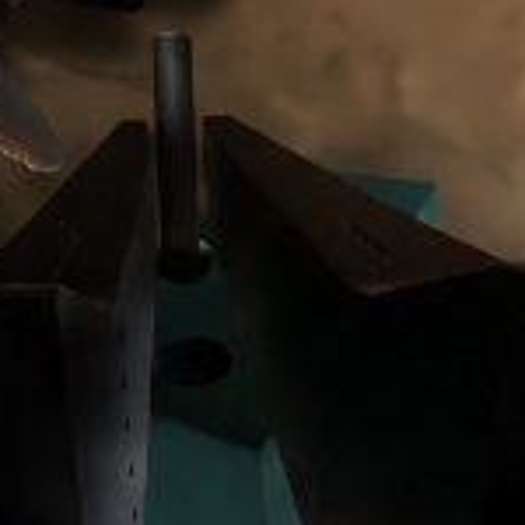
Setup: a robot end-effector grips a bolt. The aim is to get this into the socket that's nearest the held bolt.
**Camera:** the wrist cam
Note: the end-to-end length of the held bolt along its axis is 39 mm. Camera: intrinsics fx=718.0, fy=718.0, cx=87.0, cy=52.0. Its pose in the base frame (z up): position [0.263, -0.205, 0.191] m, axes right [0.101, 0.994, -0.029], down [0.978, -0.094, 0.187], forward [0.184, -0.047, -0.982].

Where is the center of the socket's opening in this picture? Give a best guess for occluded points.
x=192, y=360

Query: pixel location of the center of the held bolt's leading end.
x=181, y=275

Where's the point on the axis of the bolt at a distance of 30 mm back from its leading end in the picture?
x=174, y=93

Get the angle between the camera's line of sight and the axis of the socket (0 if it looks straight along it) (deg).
56 degrees

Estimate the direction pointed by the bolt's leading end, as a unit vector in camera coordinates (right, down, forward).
[0.06, 0.98, 0.20]

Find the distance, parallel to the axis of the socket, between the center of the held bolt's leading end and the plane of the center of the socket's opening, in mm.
14.7 mm

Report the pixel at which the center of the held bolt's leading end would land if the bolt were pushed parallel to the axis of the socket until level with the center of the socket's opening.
x=191, y=359

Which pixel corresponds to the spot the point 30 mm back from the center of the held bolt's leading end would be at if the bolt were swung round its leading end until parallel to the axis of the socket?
x=160, y=93

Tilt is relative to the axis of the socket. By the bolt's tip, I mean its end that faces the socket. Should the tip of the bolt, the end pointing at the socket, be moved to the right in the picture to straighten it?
Yes

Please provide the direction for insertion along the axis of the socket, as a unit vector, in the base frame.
[1.00, 0.03, 0.00]

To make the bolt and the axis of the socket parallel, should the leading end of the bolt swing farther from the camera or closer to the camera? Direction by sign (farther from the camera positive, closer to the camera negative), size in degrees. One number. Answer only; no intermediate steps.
-1

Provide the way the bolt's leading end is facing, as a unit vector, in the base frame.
[1.00, -0.04, -0.02]

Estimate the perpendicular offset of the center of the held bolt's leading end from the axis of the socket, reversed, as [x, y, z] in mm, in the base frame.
[0.0, 0.1, 0.4]
